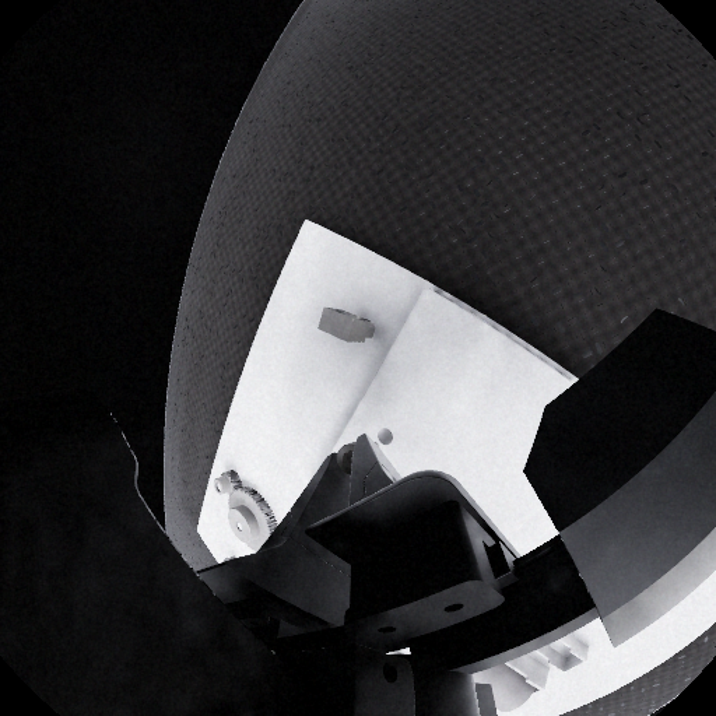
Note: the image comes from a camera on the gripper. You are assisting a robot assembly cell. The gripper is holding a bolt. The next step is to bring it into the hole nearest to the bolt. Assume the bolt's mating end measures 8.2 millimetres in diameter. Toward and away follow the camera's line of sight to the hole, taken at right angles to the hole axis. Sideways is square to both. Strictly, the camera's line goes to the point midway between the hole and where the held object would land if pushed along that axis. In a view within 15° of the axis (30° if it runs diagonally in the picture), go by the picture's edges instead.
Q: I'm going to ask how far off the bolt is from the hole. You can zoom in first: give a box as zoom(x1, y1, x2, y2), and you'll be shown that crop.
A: zoom(290, 380, 430, 520)
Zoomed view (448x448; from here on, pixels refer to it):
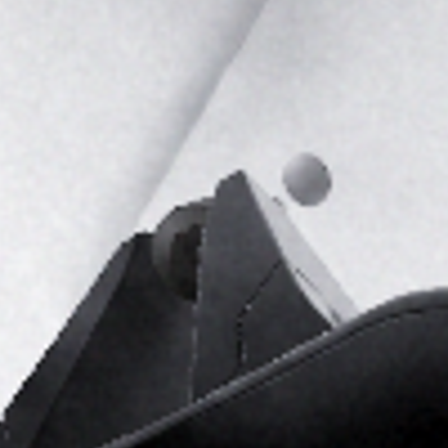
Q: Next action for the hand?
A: Swing the bolt's tail end 16 degrees to the far side, pivoting on its leading end. Move the bolt 3.1 mm toward the top of the picture. Then push it straight in.
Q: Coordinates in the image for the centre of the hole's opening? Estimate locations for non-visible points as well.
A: [305, 180]
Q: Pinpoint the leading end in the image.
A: [265, 220]
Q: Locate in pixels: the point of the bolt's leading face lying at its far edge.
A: [242, 231]
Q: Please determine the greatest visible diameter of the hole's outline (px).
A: 55
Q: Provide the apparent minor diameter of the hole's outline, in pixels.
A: 46
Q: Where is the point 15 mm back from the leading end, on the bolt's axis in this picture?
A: [232, 236]
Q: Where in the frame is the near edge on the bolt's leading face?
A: [289, 209]
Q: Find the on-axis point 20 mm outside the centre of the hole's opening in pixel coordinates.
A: [237, 210]
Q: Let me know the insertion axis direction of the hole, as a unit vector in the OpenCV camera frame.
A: [0.57, -0.02, 0.82]
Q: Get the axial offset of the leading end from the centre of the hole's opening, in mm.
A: 14.6
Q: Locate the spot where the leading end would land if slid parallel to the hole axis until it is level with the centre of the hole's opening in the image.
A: [313, 197]
